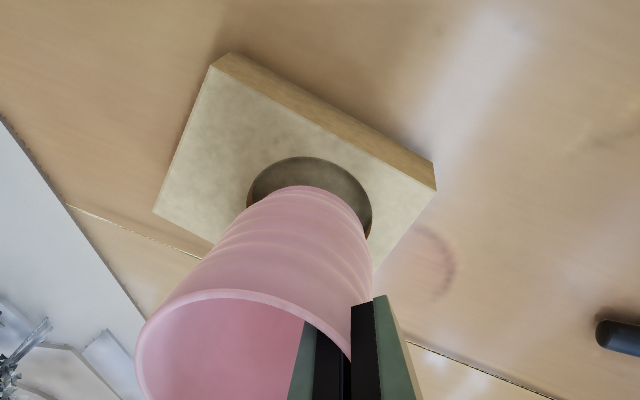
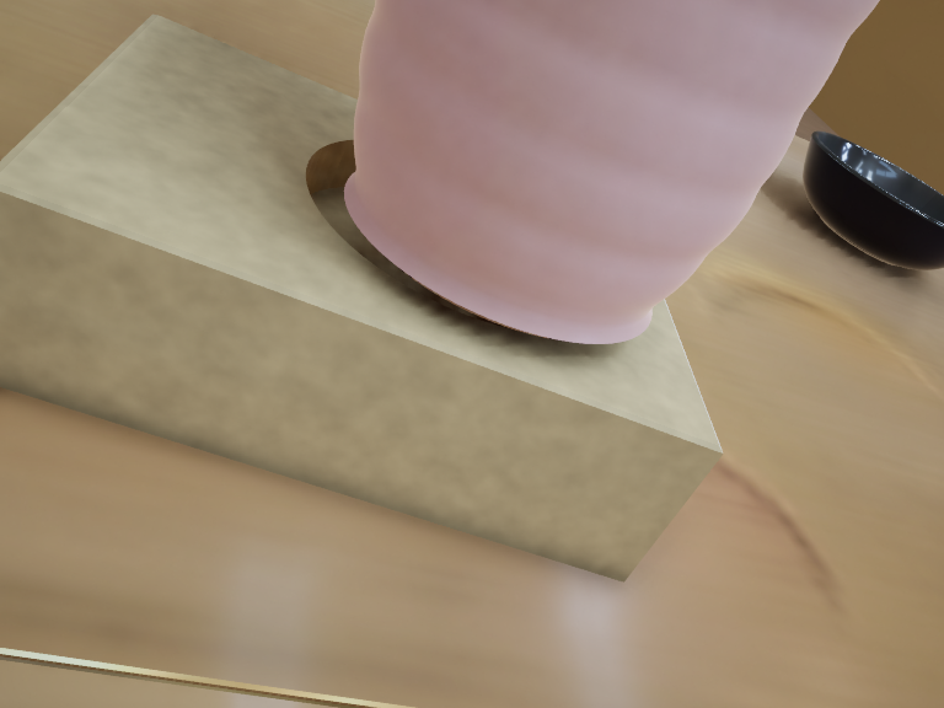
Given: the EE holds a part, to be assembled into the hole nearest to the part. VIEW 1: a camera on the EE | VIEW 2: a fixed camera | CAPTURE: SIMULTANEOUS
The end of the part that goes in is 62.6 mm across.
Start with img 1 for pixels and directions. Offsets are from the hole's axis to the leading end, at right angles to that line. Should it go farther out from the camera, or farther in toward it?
Farther in toward the camera, 11.4 mm.
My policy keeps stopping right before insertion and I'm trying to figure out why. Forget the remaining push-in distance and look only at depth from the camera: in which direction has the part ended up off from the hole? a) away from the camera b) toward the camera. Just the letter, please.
a
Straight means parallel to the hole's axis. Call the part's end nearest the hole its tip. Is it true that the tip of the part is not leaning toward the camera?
Yes
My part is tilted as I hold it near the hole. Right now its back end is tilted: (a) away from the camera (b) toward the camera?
b
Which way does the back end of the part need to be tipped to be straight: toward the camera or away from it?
The back end needs to be tipped away from the camera.
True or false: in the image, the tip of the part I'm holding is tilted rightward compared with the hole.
True
